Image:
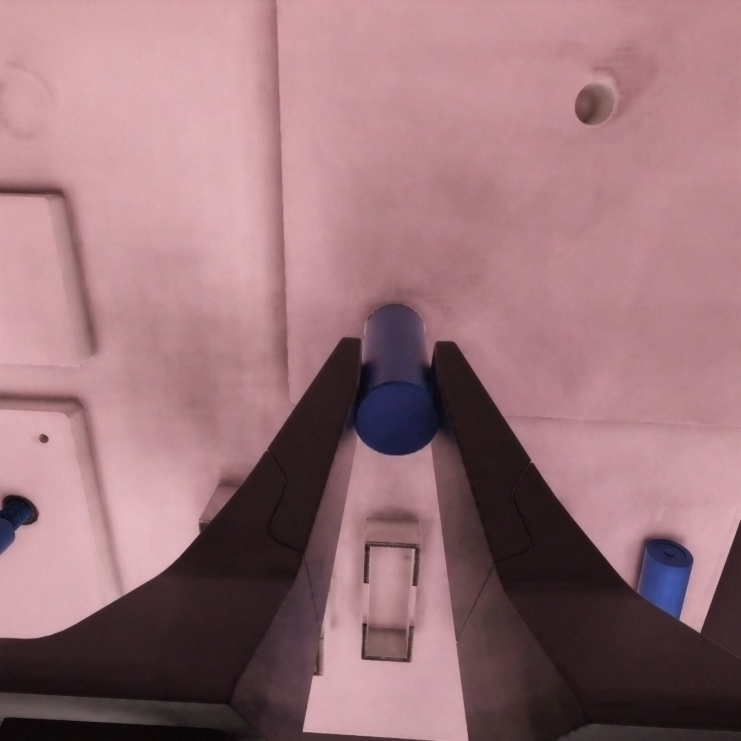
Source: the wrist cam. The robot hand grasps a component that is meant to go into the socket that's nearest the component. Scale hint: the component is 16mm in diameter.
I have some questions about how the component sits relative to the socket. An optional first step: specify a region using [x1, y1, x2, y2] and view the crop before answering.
[300, 250, 500, 450]
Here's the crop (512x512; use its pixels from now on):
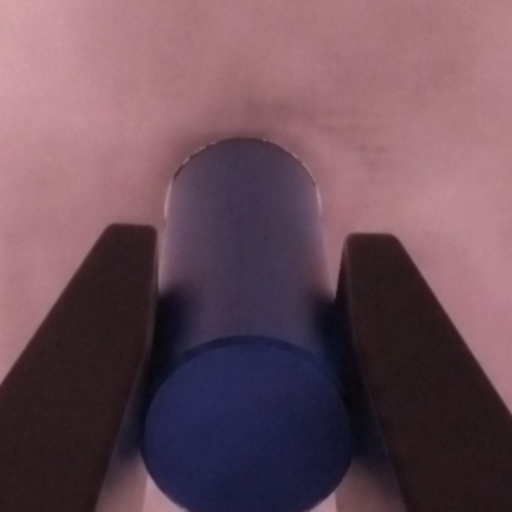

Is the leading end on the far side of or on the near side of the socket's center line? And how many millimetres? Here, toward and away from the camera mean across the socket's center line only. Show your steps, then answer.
Leading end at [243, 208], socket at [242, 215]
Gap along the axis ≈ 3.3 mm
Pushed straight in, it lands at [243, 199]
Its miss has a component of 15.8 px to the near side
Scale that way ≈ 8.77 px/mm
Offset = 15.8 / 8.77 = 1.8 mm
Answer: 1.8 mm to the near side

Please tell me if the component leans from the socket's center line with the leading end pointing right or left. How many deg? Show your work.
Leading end at [243, 208]
50 mm back along its center line: [247, 437]
If it were straight, that would be at [240, 420]
The difference has a component of 6.7 px right
At about 13.81 px/mm, that's 6.7 / 13.81 = 0.5 mm
Its tail end leans asin(0.5 / 50) = 1° that way, so its leading end points left
Answer: 1 degree left

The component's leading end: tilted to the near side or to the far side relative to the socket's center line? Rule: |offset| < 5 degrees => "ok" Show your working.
Leading end at [243, 208]
50 mm back along its center line: [247, 437]
If it were straight, that would be at [240, 420]
The difference has a component of 17.3 px to the far side
At about 12.37 px/mm, that's 17.3 / 12.37 = 1.4 mm
Its tail end leans asin(1.4 / 50) = 2° that way, so its leading end points to the near side
Answer: ok
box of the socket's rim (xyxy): [164, 138, 322, 288]
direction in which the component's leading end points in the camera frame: [0.04, -0.40, 0.92]
